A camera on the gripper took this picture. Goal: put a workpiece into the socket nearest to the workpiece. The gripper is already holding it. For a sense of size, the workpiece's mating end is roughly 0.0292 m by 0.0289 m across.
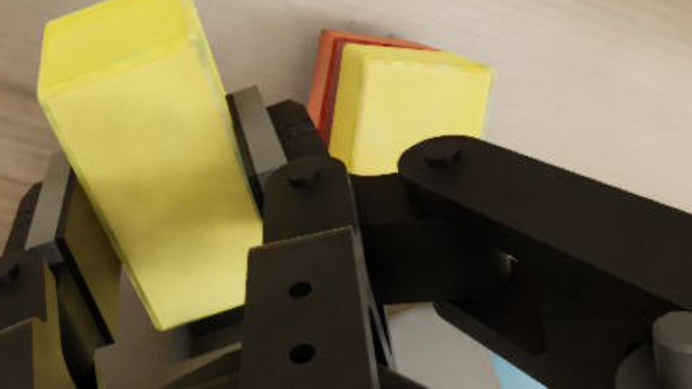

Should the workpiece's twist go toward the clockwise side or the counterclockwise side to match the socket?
clockwise

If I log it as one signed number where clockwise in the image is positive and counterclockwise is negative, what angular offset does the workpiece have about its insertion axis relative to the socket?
-2°

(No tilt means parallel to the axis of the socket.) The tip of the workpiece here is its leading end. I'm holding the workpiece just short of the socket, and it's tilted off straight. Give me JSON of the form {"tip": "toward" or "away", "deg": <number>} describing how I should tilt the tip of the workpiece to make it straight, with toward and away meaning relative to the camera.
{"tip": "toward", "deg": 22}
